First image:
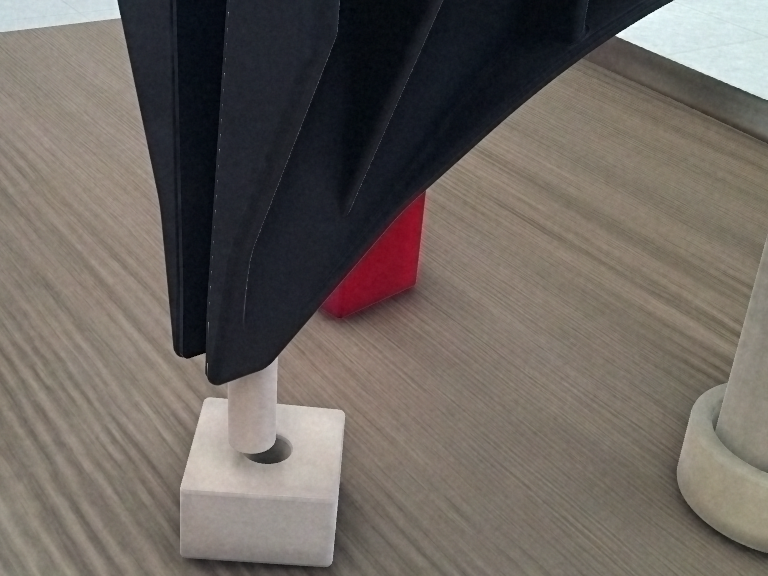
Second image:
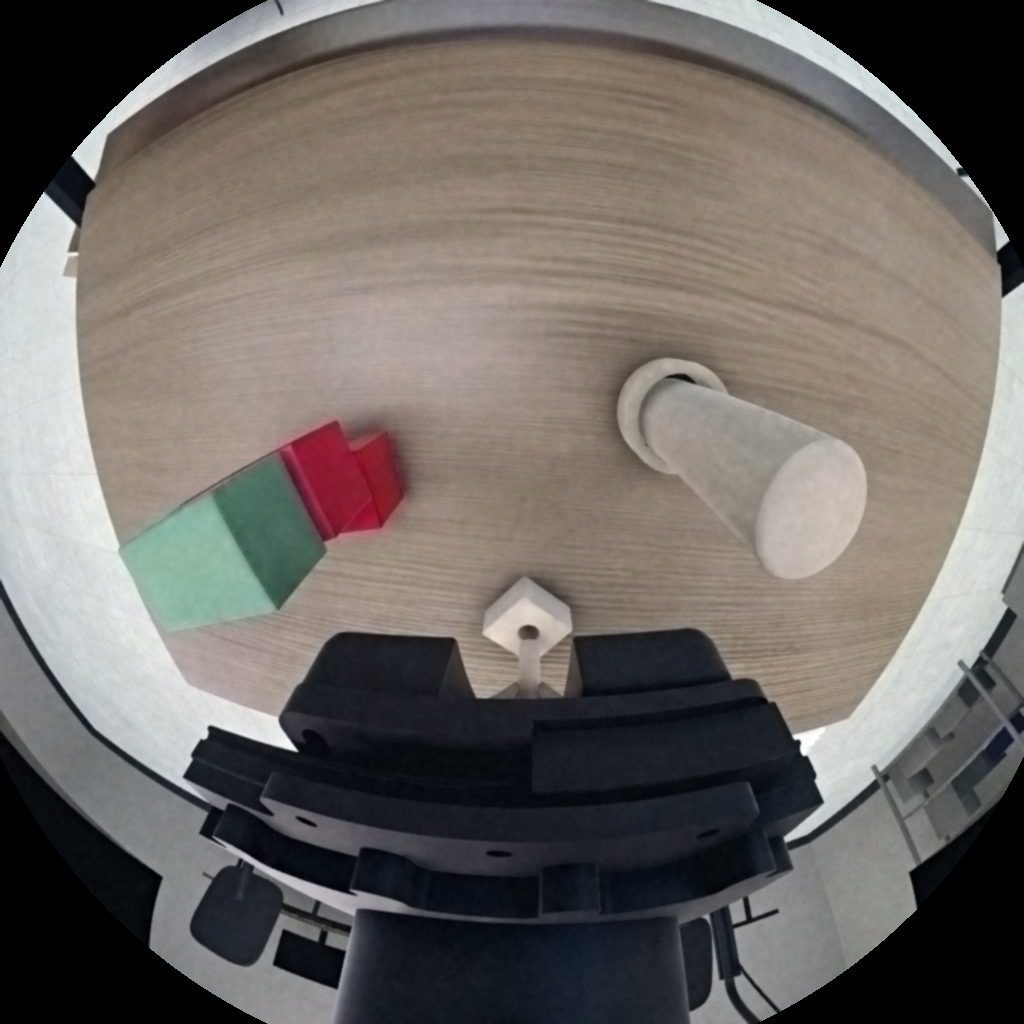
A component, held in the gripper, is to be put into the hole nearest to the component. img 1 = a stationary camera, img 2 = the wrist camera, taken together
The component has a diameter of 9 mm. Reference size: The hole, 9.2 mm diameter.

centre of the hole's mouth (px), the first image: (267, 446)
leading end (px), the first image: (251, 439)
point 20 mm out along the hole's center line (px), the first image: (271, 359)
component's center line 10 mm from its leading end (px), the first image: (252, 396)
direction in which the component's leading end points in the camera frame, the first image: [-0.06, 0.86, 0.50]
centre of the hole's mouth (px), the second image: (528, 633)
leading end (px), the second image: (529, 645)
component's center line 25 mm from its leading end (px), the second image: (529, 689)
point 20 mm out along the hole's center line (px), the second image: (528, 666)
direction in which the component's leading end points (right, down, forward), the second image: [0.04, -0.44, 0.90]
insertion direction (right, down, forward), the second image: [0.04, -0.42, 0.91]
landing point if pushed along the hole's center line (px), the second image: (529, 640)
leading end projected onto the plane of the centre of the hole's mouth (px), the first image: (251, 455)

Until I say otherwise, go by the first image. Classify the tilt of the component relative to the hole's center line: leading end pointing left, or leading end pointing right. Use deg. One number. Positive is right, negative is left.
1

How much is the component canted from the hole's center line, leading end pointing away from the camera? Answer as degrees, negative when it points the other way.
1

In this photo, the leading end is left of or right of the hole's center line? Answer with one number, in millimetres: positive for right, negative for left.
-3.0

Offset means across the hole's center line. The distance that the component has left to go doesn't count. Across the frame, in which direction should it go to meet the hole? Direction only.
right

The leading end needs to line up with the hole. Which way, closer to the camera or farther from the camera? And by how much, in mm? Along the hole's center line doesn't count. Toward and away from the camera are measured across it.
farther, 2.7 mm
